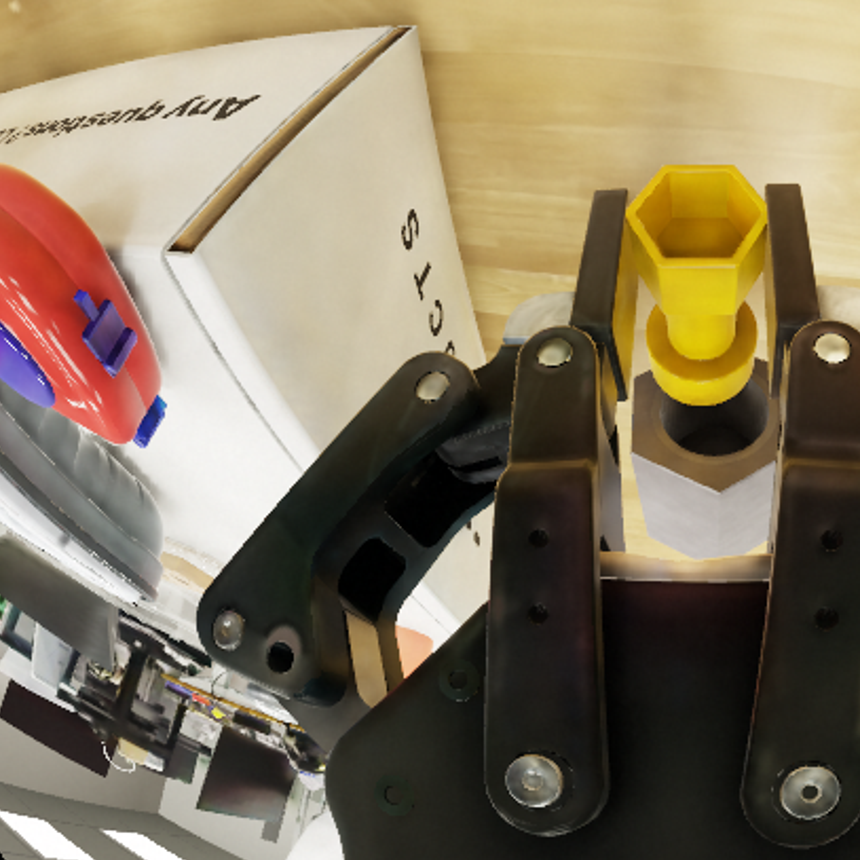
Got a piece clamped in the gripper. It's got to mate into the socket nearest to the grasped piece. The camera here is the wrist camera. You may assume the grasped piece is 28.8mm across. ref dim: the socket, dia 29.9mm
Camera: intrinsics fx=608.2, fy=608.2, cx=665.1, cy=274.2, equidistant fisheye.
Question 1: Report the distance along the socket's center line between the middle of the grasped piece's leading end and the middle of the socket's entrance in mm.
7.3 mm

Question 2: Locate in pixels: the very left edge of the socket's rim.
(660, 410)

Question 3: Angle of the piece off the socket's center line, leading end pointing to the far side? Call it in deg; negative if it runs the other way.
16

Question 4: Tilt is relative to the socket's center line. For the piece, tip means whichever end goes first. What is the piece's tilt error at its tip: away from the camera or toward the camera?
The tip is off by 16° away from the camera.

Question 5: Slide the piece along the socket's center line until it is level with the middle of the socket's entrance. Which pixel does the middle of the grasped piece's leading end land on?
(702, 374)

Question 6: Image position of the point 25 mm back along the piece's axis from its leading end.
(701, 315)

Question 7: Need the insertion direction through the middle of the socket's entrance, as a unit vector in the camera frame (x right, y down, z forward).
[0.06, 0.74, 0.66]

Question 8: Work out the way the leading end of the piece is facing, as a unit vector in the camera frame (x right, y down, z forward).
[0.06, 0.54, 0.84]

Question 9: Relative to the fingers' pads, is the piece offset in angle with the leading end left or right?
left

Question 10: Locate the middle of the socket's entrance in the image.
(714, 409)

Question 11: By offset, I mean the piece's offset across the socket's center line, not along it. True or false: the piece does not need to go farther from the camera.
True

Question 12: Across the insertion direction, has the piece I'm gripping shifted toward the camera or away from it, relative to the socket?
It has shifted away from the camera.

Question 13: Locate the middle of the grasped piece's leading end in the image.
(702, 358)

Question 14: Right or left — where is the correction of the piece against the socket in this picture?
Right
